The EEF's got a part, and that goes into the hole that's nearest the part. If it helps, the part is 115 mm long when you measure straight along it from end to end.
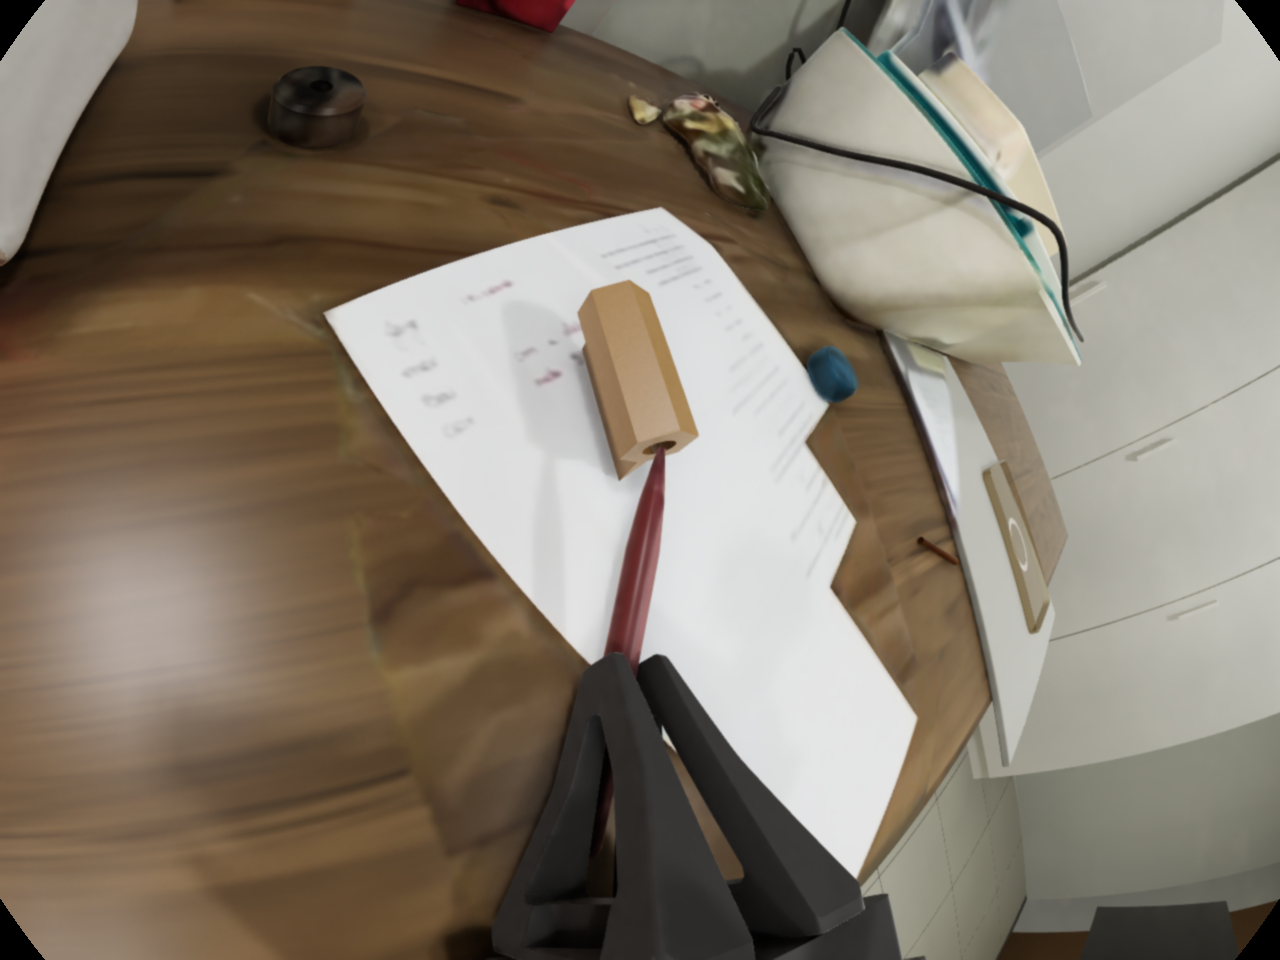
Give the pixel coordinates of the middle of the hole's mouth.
(659, 447)
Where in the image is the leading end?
(662, 446)
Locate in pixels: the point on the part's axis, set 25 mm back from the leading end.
(645, 533)
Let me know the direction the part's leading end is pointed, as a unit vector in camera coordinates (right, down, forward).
[0.19, -0.94, 0.27]
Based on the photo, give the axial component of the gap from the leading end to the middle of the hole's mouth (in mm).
1.6
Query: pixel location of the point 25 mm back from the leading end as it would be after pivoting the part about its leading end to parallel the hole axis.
(688, 531)
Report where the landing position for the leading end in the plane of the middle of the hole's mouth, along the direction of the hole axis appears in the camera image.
(660, 441)
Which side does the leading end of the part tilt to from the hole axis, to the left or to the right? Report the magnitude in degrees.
26° right
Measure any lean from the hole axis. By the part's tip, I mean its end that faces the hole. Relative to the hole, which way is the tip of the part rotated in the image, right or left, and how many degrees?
Right, 26 degrees
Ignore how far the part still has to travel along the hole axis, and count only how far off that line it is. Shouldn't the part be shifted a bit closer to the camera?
No
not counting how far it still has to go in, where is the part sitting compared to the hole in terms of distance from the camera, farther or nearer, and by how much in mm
nearer, 6.0 mm
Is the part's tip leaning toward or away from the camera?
It's leaning away from the camera.
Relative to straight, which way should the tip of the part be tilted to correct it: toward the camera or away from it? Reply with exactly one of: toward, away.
toward
